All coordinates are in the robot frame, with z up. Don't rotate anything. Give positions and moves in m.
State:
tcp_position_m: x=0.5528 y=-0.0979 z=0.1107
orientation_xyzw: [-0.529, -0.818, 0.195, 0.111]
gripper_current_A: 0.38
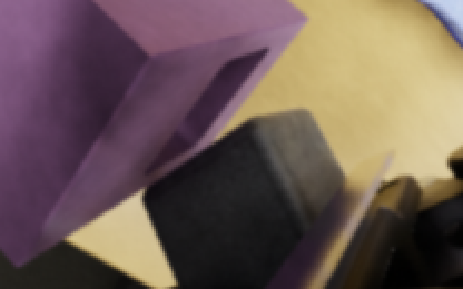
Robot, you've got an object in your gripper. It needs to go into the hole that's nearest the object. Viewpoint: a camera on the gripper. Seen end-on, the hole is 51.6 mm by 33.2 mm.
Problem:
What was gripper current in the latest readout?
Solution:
0.38 A
